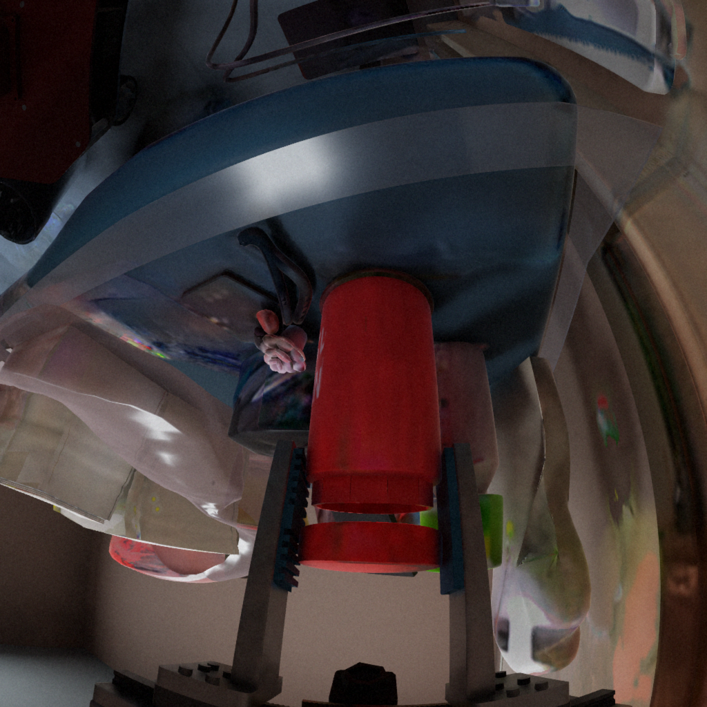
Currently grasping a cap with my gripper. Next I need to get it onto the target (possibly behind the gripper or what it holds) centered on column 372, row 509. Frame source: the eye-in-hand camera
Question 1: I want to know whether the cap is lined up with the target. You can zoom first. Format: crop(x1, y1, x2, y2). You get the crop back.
crop(240, 410, 490, 660)
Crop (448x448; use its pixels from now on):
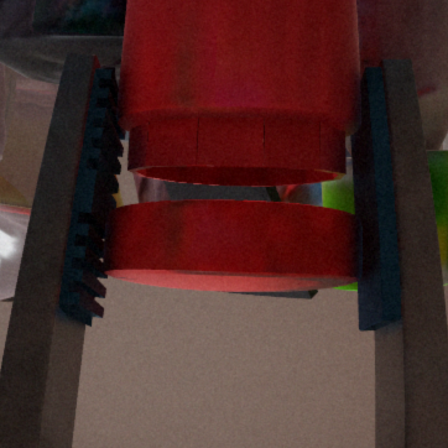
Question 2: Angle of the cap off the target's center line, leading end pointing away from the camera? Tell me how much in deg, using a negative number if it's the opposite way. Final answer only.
+9
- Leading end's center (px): [234, 223]
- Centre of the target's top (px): [237, 177]
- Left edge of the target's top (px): [129, 172]
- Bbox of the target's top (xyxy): [128, 165, 344, 186]
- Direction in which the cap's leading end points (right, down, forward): [0.05, -0.77, 0.64]
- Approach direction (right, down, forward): [0.04, -0.86, 0.52]
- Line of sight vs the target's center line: 85 deg
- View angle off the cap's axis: 80 deg
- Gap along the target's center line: 9.0 mm
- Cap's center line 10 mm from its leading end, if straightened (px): [232, 274]
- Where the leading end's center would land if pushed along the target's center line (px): [235, 177]
